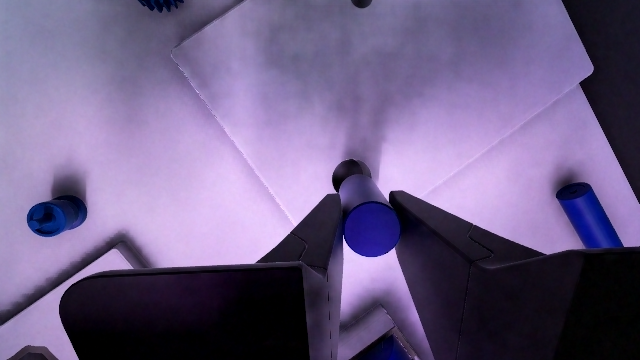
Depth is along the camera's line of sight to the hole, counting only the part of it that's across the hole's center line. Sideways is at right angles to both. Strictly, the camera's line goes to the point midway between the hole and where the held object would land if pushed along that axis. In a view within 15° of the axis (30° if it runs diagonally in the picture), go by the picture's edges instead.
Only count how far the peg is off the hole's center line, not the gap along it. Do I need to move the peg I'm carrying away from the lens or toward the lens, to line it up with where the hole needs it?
I need to move it toward the lens.
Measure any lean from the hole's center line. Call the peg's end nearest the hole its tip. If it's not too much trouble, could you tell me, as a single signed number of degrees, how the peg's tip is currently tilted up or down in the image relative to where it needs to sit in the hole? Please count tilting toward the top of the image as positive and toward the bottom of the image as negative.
+7°
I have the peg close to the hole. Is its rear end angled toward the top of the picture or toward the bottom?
Bottom
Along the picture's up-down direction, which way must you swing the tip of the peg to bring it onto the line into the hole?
Downward
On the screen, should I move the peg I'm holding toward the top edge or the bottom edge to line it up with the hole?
top
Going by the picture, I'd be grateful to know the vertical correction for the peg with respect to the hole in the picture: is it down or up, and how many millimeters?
Up, 4 mm
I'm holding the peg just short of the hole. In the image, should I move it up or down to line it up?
up
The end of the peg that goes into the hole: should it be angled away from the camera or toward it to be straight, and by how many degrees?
Toward the camera, 7°
